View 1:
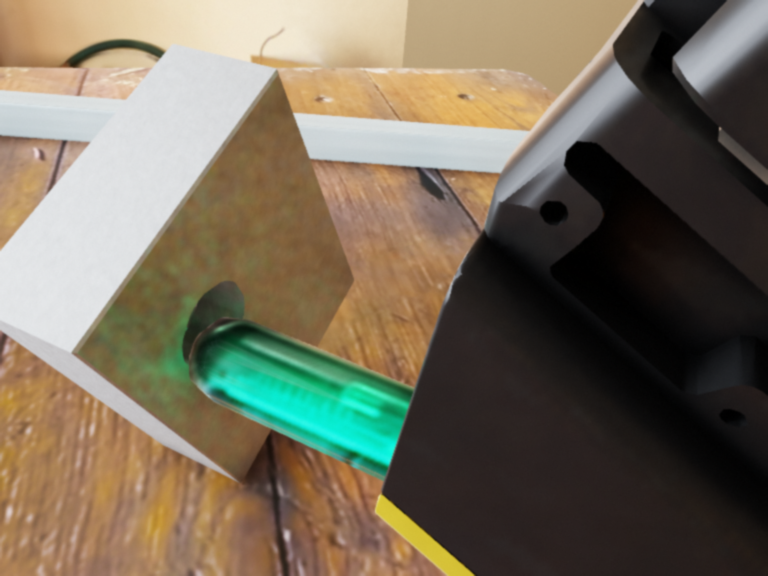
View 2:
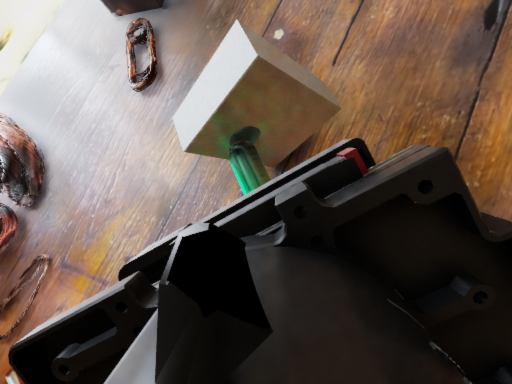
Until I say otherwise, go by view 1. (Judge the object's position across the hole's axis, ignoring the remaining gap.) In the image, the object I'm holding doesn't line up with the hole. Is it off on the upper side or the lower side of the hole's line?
lower

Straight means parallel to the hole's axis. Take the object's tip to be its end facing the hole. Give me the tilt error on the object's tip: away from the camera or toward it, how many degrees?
Toward the camera, 2°

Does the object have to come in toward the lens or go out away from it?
out
